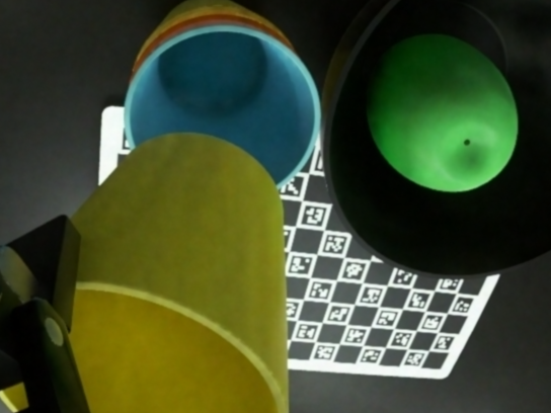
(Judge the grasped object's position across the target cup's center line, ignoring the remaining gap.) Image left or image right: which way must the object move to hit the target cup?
Image right

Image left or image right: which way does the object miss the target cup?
Image left

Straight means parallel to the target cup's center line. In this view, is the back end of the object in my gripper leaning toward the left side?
Yes

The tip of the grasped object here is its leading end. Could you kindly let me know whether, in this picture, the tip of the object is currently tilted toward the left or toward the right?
The tip is tilted toward the right.

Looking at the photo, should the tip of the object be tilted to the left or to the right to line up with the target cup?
To the left.

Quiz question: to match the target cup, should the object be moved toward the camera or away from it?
Toward it

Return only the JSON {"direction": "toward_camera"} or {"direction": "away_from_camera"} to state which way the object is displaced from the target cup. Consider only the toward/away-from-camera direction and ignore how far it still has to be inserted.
{"direction": "away_from_camera"}

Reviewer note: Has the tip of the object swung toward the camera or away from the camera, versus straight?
The tip has swung 4° toward the camera.
